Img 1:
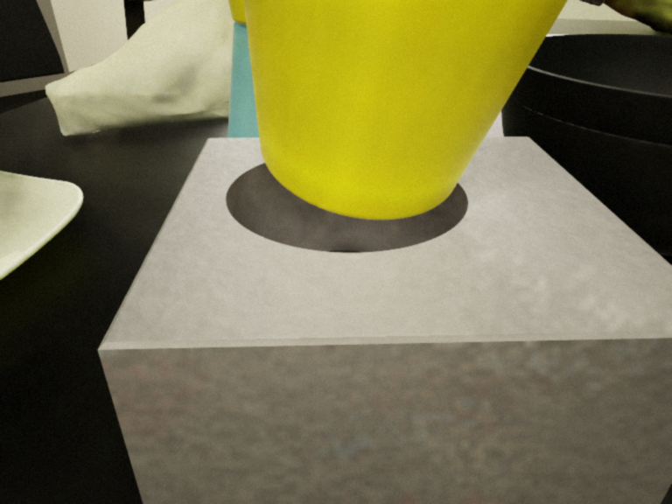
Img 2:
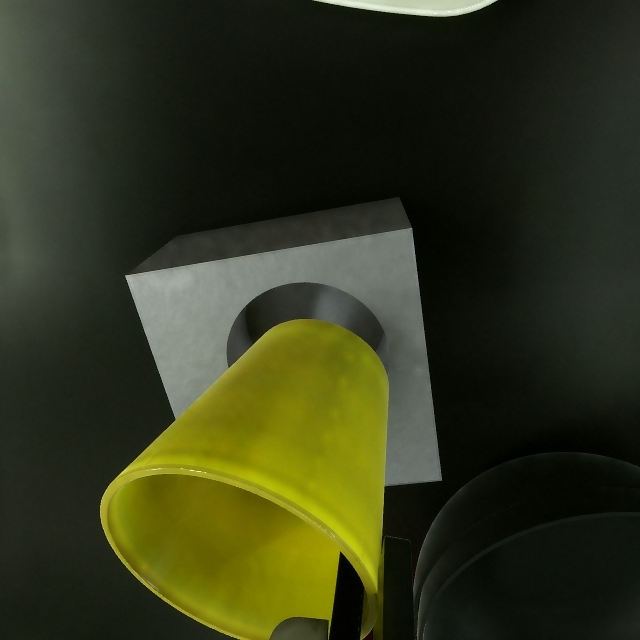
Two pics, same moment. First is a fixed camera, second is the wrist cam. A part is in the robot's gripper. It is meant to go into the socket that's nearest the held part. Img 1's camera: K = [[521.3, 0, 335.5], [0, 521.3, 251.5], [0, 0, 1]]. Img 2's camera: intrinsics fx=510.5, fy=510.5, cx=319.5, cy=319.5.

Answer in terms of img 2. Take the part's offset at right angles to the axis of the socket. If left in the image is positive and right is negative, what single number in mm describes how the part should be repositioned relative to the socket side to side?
+6 mm
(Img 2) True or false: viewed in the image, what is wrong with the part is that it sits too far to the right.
True
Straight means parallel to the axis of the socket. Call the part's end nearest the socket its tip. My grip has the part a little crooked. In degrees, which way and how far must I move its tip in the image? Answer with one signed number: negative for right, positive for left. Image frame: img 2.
11°
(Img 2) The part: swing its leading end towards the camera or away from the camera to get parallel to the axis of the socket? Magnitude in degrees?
12° away
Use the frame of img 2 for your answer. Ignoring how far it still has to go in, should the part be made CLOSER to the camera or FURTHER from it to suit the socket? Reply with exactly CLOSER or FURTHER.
CLOSER
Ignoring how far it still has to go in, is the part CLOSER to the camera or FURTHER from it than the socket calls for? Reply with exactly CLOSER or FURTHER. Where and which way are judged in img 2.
FURTHER
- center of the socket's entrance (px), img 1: (346, 191)
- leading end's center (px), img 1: (359, 157)
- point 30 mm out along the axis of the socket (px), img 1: (349, 80)
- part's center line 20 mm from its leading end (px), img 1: (373, 91)
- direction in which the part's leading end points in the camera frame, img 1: [-0.15, 0.70, 0.70]
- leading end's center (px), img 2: (320, 375)
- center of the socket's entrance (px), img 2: (307, 359)
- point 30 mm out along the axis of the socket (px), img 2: (299, 399)
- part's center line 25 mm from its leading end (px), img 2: (300, 419)
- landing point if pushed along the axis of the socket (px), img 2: (321, 365)
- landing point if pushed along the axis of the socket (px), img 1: (358, 184)
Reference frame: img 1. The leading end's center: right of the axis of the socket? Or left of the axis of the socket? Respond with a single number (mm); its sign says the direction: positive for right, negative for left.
+3
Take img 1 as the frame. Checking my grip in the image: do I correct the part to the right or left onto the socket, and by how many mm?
Left, 3 mm
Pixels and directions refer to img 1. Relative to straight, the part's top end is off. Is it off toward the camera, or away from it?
toward
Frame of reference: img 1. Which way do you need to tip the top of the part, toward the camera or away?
away
